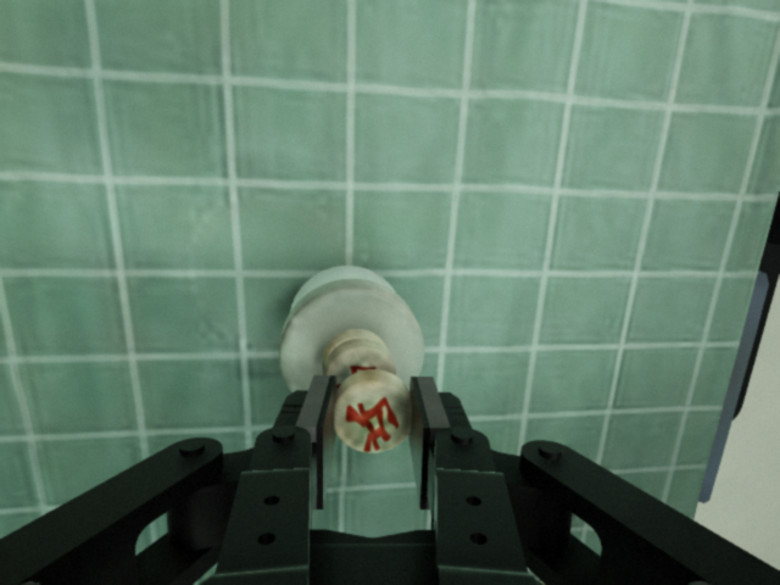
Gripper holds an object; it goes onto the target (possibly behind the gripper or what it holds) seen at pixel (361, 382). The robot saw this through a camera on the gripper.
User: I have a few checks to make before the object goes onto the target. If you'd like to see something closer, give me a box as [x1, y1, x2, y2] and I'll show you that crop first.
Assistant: [290, 320, 450, 480]
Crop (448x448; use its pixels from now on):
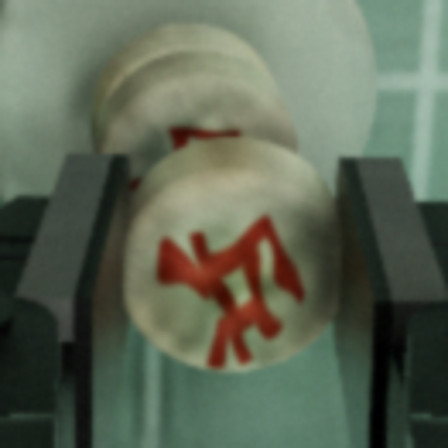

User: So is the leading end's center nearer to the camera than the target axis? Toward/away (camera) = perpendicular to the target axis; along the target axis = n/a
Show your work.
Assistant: Leading end at (232, 230), target at (200, 173)
Gap along the axis ≈ 11.3 mm
Pushed straight on, it lands at (222, 183)
Its miss has a component of 14.8 px further from the camera
Scale that way ≈ 7.32 px/mm
Offset = 14.8 / 7.32 = 2.0 mm
=> No

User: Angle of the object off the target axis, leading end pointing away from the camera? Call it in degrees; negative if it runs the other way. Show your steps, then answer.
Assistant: If it were straight, the object would be seen about 31° from end-on
It's seen about 30° from end-on
Its tail end leans 31 - 30 = 1° nearer to the camera, so its leading end points further from the camera
=> 1
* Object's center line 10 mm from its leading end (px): (232, 278)
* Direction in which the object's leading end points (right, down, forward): [-0.03, -0.30, 0.95]
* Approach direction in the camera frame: [-0.15, -0.30, 0.94]
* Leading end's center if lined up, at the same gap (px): (209, 220)
